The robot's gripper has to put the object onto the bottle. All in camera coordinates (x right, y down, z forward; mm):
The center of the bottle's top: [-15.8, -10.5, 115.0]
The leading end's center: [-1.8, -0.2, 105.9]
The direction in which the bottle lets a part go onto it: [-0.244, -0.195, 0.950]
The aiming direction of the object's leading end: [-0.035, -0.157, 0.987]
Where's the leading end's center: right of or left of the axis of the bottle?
right

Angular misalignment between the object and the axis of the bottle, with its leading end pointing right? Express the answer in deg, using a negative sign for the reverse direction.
12

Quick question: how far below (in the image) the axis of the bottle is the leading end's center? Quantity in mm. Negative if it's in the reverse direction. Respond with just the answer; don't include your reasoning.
8.2

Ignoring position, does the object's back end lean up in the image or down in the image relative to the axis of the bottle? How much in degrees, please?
up, 3 deg
